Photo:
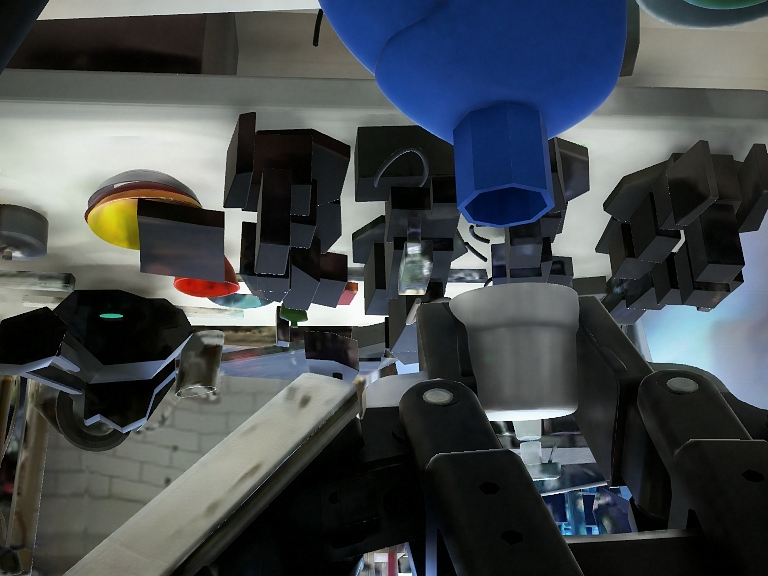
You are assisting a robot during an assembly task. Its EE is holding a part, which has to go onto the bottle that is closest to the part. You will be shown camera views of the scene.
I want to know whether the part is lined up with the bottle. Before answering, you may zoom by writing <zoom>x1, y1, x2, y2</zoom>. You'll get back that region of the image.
<zoom>320, 120, 700, 500</zoom>
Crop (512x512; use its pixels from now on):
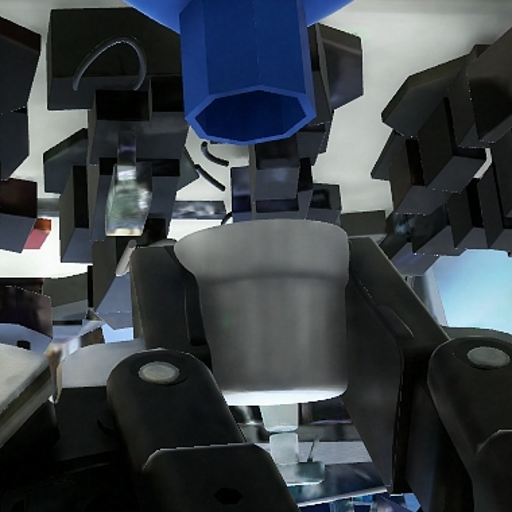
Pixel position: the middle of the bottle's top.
(250, 116)
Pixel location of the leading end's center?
(259, 241)
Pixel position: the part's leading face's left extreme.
(173, 247)
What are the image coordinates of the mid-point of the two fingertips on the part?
(251, 297)
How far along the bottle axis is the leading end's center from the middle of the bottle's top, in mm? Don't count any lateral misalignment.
21 mm
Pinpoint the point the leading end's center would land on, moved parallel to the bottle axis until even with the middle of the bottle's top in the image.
(249, 116)
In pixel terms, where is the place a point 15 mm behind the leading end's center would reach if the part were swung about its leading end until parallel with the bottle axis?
(267, 339)
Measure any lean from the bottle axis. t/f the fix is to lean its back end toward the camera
true
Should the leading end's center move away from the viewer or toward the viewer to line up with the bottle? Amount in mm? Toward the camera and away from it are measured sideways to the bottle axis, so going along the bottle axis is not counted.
0 mm
